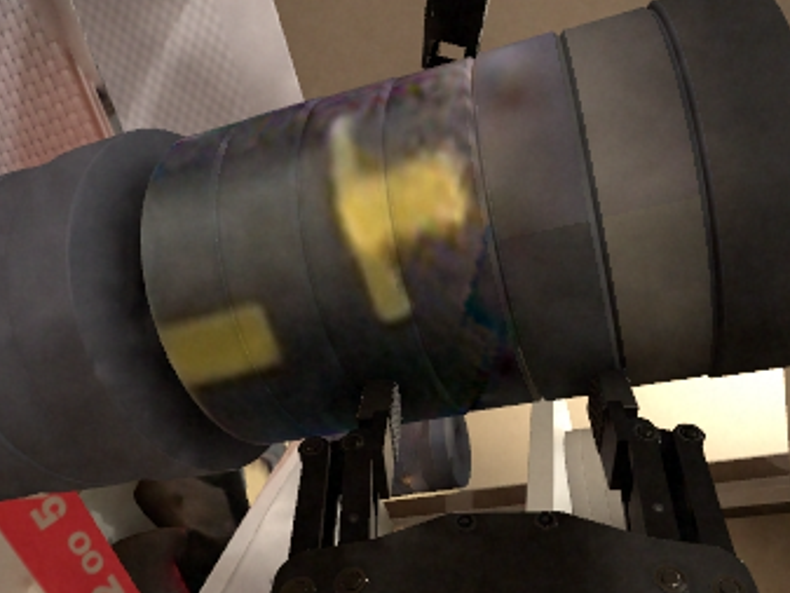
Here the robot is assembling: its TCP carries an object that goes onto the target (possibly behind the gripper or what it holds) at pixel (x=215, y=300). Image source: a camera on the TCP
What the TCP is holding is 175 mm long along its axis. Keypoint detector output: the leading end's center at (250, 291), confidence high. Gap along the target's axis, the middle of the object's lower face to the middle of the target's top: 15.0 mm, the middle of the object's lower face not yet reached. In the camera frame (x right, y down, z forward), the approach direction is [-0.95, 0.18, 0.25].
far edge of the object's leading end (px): (314, 277)
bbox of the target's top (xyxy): [71, 128, 302, 470]
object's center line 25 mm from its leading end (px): (311, 278)
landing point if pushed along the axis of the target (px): (216, 299)
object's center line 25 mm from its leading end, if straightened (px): (311, 277)

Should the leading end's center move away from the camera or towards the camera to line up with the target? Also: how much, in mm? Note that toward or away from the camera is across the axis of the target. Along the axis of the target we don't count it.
0.5 mm towards

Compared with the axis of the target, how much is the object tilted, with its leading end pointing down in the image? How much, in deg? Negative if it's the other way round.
0

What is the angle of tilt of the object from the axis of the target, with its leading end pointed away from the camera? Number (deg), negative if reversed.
-1

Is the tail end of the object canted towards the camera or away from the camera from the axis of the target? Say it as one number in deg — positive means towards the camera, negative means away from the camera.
-1
